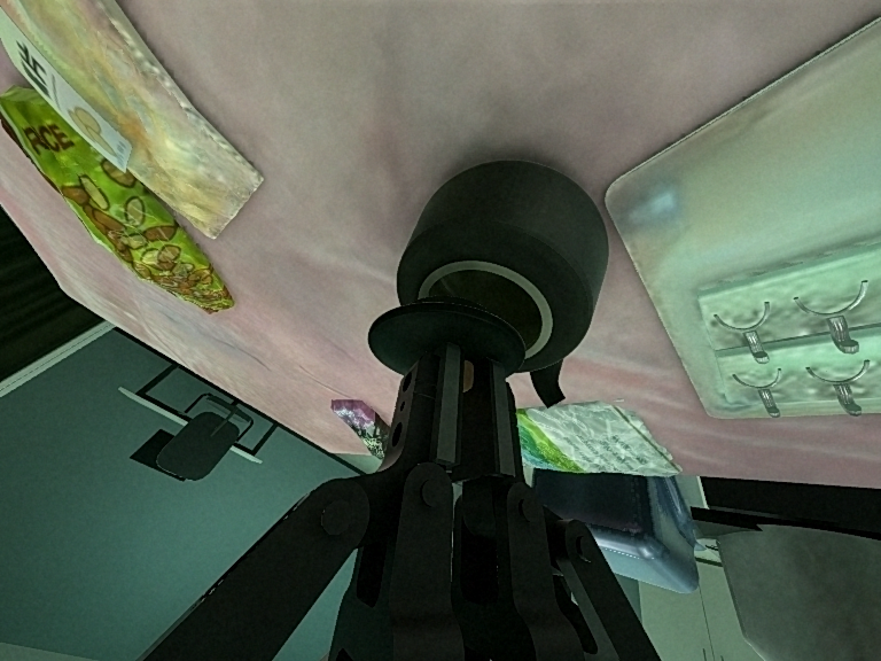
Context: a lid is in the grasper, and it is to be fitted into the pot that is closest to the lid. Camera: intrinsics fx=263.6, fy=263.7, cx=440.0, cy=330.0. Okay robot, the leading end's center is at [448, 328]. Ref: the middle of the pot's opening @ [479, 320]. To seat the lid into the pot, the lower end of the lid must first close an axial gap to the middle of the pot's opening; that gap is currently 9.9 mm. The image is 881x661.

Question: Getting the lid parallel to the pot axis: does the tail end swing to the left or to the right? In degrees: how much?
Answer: 15 deg left
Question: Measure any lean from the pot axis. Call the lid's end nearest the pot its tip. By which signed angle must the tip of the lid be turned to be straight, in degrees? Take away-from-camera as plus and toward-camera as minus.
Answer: +6°
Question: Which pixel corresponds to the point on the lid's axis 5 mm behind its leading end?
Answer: [446, 339]
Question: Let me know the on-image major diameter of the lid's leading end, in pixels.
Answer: 102
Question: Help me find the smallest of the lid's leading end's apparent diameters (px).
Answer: 57
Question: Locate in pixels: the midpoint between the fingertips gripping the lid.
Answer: [458, 380]
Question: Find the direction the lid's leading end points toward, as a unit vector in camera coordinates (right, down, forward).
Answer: [0.12, -0.83, 0.55]
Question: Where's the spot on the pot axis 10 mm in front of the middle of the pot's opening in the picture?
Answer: [473, 337]
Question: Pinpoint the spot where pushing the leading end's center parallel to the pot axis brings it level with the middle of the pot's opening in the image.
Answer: [455, 313]
